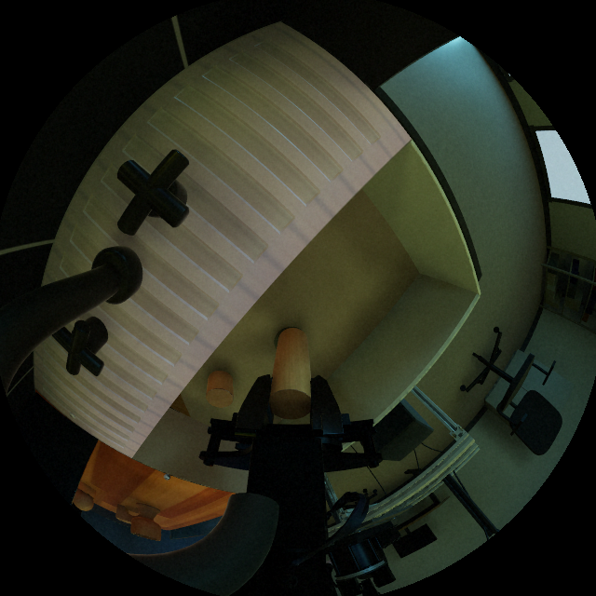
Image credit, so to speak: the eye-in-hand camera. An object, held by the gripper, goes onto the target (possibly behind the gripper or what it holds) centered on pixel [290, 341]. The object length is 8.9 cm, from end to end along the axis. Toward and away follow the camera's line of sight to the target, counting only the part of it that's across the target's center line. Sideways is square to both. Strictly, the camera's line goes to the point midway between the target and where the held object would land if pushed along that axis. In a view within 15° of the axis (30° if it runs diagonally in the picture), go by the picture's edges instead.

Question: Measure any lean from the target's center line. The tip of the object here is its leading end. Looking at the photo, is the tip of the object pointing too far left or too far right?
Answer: It's pointing too far right.
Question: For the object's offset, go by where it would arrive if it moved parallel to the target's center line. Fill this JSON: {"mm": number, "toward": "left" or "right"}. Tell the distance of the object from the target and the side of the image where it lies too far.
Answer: {"mm": 3, "toward": "right"}
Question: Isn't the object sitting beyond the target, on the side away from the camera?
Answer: No
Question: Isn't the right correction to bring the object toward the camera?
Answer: No
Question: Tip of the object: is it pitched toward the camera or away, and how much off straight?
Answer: Away, 7°
